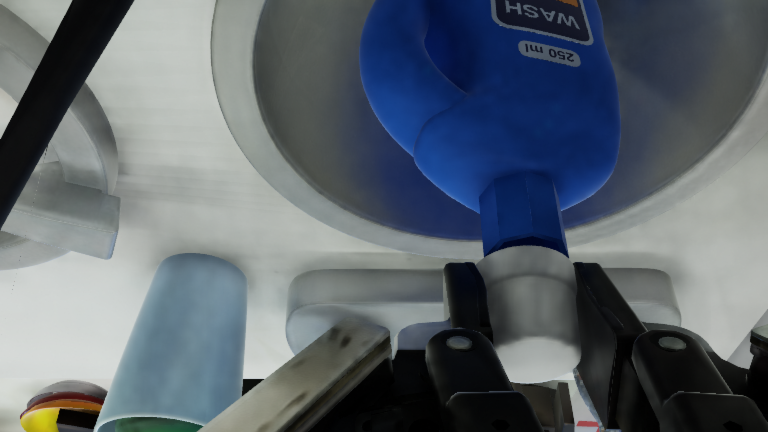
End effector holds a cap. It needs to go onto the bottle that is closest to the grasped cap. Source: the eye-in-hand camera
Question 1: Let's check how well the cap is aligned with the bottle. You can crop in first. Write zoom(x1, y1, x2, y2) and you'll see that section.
zoom(440, 140, 680, 380)
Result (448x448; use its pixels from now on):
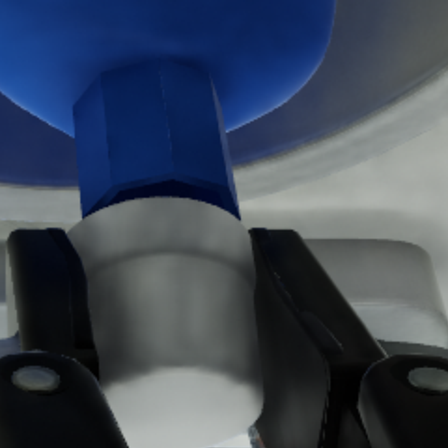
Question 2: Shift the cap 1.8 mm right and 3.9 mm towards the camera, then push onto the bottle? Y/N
No. Tilt the cap's rear end 2° away from the camera, pivoting on its leading end. Then make that move, and push it straight on.
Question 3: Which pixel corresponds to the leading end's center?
(152, 256)
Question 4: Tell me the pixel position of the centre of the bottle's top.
(161, 220)
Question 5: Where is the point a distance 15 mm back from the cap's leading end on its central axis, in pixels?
(164, 356)
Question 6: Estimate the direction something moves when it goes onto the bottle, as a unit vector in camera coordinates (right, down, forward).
[0.01, -0.78, 0.63]
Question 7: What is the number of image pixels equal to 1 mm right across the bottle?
8.0
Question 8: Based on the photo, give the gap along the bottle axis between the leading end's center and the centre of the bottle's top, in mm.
2.7
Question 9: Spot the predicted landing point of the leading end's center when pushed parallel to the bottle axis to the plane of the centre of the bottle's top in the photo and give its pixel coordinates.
(149, 238)
